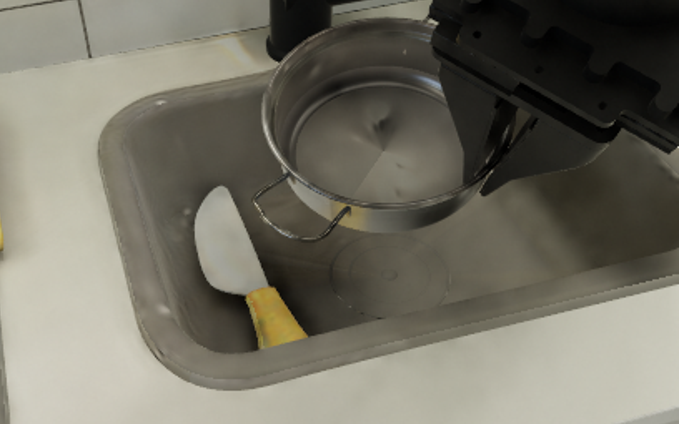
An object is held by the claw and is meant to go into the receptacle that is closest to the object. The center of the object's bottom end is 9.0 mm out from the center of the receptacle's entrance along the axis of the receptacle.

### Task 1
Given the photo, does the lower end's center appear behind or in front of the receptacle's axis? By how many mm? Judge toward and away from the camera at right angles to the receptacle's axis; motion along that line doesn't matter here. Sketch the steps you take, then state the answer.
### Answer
Lower end at [383, 153], receptacle at [393, 163]
Gap along the axis ≈ 9.0 mm
Pushed straight in, it lands at [381, 169]
Its miss has a component of 6.9 px toward the viewer
Scale that way ≈ 1.47 px/mm
Offset = 6.9 / 1.47 = 4.7 mm
Final answer: 4.7 mm in front
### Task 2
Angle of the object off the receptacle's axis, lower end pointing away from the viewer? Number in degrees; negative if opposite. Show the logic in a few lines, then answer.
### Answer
If it were straight, the object would be seen about 52° from end-on
It's seen about 39° from end-on
Its tail end leans 52 - 39 = 13° toward the viewer, so its lower end points away from the viewer
Final answer: 13
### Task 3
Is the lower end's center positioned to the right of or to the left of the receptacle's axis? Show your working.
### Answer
Lower end at [383, 153], receptacle at [393, 163]
Gap along the axis ≈ 9.0 mm
Pushed straight in, it lands at [381, 169]
Its miss has a component of 11.5 px to the left
Scale that way ≈ 2.34 px/mm
Offset = 11.5 / 2.34 = 4.9 mm
Final answer: left
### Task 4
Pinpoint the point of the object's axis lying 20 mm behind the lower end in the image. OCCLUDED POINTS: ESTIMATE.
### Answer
[385, 121]
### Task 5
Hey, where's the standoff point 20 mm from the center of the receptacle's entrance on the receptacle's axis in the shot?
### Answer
[397, 126]
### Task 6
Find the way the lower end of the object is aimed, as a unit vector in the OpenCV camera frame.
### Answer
[0.08, 0.53, 0.84]
